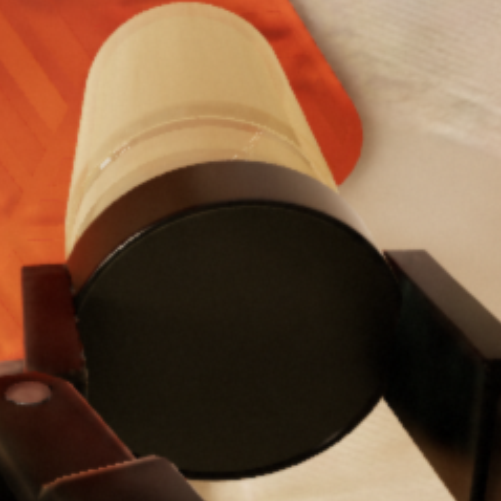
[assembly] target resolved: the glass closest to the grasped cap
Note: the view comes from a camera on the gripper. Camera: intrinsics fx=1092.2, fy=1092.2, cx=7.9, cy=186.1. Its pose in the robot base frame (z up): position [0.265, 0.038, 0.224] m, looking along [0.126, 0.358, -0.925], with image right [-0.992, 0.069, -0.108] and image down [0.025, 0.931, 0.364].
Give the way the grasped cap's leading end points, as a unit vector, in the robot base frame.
[0.12, -0.12, -0.99]

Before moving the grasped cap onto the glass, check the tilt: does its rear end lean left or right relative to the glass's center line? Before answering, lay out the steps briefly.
Leading end at [217, 304]
10 mm back along its center line: [230, 343]
If it were straight, that would be at [222, 336]
The difference has a component of 7.6 px right
At about 7.07 px/mm, that's 7.6 / 7.07 = 1.1 mm
Its rear end leans asin(1.1 / 10) = 6° that way, so its leading end points left
Answer: Right

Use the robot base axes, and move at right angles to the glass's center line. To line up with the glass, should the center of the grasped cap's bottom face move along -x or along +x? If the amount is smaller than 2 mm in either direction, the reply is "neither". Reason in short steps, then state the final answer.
Move right ≈ -0.8 mm, along [-0.99, -0.12, 0.00]
Move to the far side ≈ -0.4 mm, along [-0.12, 0.99, 0.00]
x: -0.8 × -0.99 + -0.4 × -0.12 = 0.8 mm
Answer: neither

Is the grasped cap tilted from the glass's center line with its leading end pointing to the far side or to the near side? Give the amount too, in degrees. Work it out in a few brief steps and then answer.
If it were straight, the grasped cap would be seen about 28° from end-on
It's seen about 36° from end-on
Its rear end leans 36 - 28 = 8° to the far side, so its leading end points to the near side
Answer: 8 deg to the near side

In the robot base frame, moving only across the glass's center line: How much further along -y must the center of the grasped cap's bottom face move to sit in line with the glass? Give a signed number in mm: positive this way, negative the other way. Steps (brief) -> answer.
Move right ≈ -0.8 mm, along [-0.99, -0.12, 0.00]
Move to the far side ≈ -0.4 mm, along [-0.12, 0.99, 0.00]
y: -0.8 × -0.12 + -0.4 × 0.99 = -0.3 mm
Answer: 0.3

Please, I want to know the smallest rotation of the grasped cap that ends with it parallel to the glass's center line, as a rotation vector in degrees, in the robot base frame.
[7, 7, 0]

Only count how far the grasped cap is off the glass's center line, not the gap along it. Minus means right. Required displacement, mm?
0.8 mm

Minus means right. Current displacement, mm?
-0.8 mm

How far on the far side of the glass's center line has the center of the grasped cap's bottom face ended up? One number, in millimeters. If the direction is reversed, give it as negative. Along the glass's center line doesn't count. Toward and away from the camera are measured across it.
0.4
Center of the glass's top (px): [208, 281]
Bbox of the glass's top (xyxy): [67, 148, 353, 401]
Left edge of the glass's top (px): [68, 298]
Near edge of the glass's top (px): [189, 148]
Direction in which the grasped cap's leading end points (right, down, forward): [-0.02, -0.46, 0.89]
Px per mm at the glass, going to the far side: 5.7
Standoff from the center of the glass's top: 7.6 mm
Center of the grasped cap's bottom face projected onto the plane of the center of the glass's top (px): [214, 282]
